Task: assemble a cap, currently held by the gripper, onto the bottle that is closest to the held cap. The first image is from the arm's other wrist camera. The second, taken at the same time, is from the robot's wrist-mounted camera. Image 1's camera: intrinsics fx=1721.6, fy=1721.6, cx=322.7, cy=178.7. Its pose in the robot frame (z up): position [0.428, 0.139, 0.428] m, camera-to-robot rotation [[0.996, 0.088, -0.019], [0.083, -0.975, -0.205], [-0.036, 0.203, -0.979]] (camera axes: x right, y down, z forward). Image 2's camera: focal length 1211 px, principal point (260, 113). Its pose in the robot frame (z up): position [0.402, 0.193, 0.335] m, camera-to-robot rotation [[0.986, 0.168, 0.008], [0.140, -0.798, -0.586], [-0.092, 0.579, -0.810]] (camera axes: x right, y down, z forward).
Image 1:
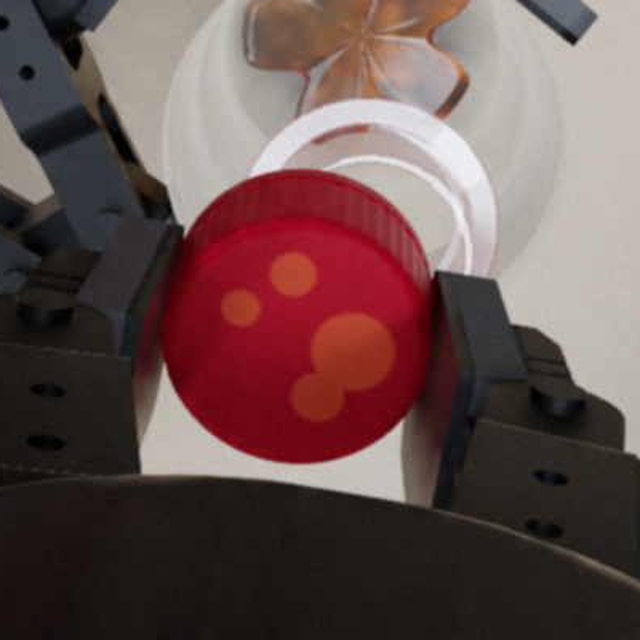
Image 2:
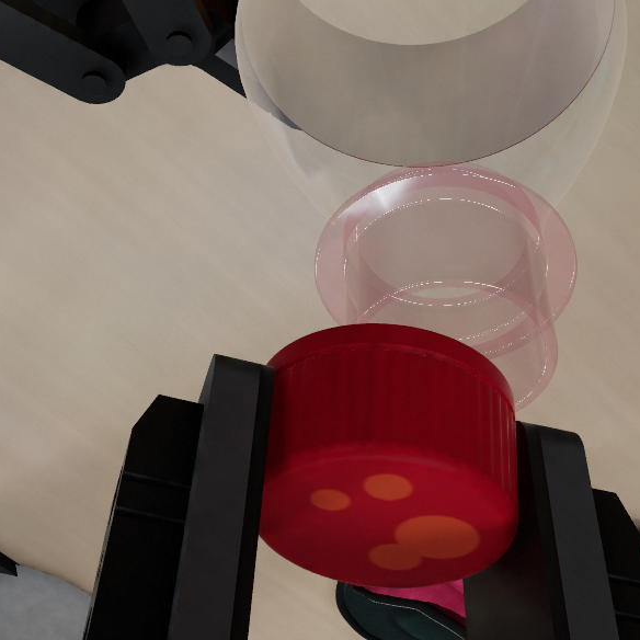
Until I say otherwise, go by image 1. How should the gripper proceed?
Swing the cap's tail end 7° toward the top of the picture, pivoting on its leading end. Move the cap 7.4 mm to the right and 2.6 mm toward the top of the picture. Then guide it straight on.
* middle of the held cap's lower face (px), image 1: (302, 290)
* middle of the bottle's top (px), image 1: (368, 257)
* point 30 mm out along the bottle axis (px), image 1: (365, 331)
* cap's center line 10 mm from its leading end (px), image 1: (297, 325)
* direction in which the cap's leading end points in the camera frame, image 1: [0.05, -0.32, 0.95]
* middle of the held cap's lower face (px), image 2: (384, 401)
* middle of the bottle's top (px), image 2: (450, 358)
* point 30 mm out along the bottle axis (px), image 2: (461, 588)
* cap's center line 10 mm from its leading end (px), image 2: (380, 479)
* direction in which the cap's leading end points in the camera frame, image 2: [0.11, -0.67, 0.73]
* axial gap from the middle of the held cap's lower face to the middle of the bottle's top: 5.3 mm
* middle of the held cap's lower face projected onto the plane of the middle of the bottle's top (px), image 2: (384, 367)
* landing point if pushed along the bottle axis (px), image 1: (305, 278)

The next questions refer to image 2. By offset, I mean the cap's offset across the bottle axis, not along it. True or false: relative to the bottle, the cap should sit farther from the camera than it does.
False

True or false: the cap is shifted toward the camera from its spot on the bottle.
False
